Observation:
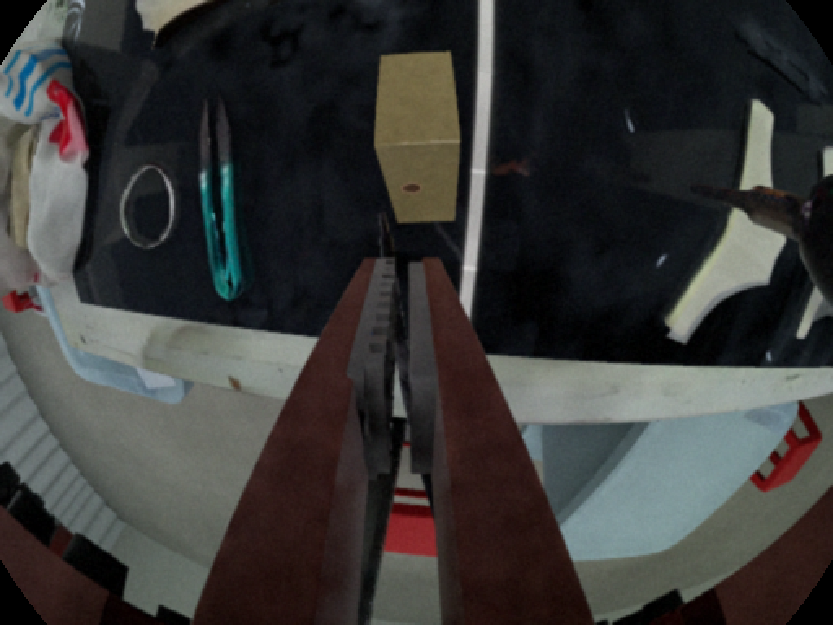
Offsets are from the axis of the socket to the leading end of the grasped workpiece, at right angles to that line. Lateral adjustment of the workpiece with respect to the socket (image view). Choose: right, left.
Right
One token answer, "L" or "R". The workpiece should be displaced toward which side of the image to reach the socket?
R
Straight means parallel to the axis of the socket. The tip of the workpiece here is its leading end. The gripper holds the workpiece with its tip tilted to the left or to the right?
The tip is tilted to the left.
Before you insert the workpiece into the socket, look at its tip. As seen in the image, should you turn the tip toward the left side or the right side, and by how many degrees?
The right side, 9 degrees
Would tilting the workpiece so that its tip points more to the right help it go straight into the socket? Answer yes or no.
yes
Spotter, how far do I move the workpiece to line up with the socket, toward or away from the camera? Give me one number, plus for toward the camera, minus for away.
+6.5 mm
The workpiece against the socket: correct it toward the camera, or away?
toward the camera
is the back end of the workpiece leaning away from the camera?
no
